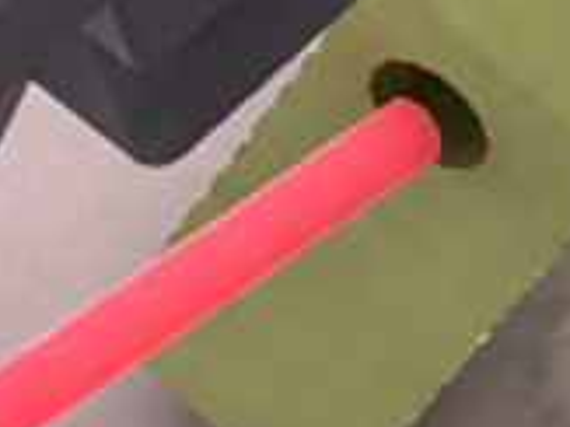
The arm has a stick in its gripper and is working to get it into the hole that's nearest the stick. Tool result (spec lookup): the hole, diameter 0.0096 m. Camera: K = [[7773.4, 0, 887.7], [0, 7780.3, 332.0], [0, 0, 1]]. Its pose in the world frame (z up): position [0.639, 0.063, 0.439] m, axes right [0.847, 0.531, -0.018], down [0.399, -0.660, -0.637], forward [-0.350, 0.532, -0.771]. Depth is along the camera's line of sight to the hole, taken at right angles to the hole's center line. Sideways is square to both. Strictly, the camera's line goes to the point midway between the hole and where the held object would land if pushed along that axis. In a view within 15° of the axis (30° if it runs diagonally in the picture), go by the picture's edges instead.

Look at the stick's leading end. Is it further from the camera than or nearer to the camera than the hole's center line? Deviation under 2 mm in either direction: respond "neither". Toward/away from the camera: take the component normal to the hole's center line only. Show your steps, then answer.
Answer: Leading end at [420, 126], hole at [428, 115]
Gap along the axis ≈ 1.3 mm
Pushed straight in, it lands at [431, 113]
Its miss has a component of 3.4 px nearer to the camera
Scale that way ≈ 7.84 px/mm
Offset = 3.4 / 7.84 = 0.4 mm
Answer: neither
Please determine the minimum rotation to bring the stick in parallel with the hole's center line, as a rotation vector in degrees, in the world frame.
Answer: [4, 0, 13]
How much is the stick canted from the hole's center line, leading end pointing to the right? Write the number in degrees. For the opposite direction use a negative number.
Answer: 13
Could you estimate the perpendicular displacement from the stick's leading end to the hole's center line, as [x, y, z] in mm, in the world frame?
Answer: [-0.3, 0.0, -0.4]
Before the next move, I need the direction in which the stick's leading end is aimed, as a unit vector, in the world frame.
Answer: [0.22, 0.97, -0.07]
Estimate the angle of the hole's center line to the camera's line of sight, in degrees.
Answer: 59°
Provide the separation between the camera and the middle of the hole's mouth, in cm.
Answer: 51.6 cm
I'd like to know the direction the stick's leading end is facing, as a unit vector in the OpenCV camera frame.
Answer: [0.70, -0.51, 0.50]
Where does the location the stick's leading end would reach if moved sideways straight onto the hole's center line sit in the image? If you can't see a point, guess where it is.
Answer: [417, 128]
